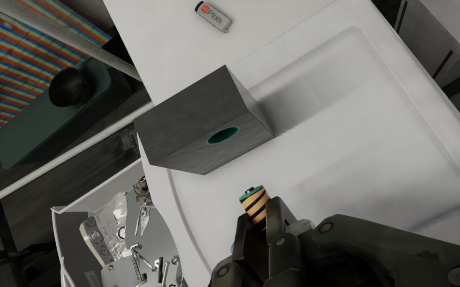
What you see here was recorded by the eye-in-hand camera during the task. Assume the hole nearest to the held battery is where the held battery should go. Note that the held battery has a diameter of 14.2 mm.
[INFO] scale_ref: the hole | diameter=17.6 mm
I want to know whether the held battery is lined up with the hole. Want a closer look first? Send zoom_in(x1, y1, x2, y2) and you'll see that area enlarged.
zoom_in(160, 70, 320, 230)
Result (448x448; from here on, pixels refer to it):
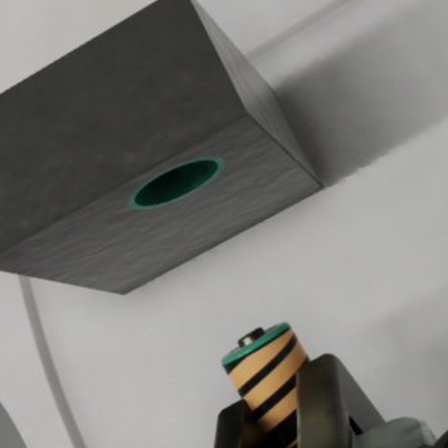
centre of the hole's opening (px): [176, 183]
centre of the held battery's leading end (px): [249, 333]
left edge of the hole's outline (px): [135, 202]
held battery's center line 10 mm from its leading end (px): [277, 382]
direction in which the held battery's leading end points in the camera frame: [-0.51, -0.86, 0.08]
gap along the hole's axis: 33.0 mm
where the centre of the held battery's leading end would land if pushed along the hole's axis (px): [175, 176]
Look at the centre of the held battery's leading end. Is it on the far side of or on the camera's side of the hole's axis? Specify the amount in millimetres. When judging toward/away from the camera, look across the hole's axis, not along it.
4.7 mm to the camera's side
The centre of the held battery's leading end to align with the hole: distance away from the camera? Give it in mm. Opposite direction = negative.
4.7
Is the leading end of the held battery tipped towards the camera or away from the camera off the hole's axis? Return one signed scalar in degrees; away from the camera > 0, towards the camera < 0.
-12
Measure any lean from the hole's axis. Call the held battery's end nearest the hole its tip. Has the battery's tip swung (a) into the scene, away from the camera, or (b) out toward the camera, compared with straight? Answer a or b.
b
